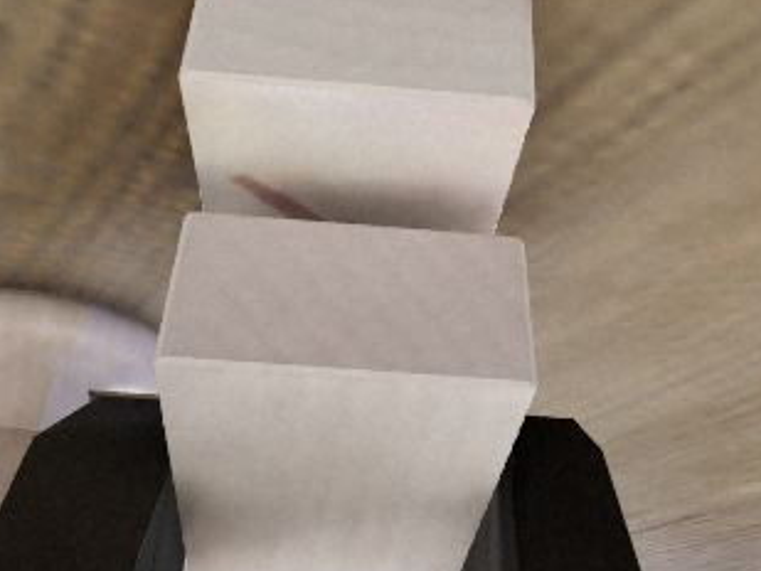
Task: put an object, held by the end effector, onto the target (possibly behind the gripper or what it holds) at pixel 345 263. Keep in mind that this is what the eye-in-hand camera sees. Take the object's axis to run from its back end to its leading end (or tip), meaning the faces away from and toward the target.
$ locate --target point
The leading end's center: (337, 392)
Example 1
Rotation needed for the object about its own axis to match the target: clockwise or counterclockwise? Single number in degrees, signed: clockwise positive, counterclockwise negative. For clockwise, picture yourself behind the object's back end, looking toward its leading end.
-1
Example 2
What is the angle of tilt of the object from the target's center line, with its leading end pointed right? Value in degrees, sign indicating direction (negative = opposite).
-1
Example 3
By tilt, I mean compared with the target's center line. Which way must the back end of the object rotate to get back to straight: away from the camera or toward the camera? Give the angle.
Away from the camera, 9°
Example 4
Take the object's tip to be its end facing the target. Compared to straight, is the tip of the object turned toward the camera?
No
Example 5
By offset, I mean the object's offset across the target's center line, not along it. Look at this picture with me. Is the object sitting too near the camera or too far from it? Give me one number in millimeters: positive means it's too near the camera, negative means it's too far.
-9.8 mm
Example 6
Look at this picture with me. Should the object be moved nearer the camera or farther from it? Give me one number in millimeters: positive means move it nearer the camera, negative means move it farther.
+9.8 mm
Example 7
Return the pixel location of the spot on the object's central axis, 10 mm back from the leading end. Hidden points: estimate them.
(331, 482)
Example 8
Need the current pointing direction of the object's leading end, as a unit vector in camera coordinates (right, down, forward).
[0.02, -0.72, 0.69]
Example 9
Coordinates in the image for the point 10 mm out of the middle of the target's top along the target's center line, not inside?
(338, 353)
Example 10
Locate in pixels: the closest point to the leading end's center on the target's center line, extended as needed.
(337, 358)
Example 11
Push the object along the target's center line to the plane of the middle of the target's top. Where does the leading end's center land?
(345, 302)
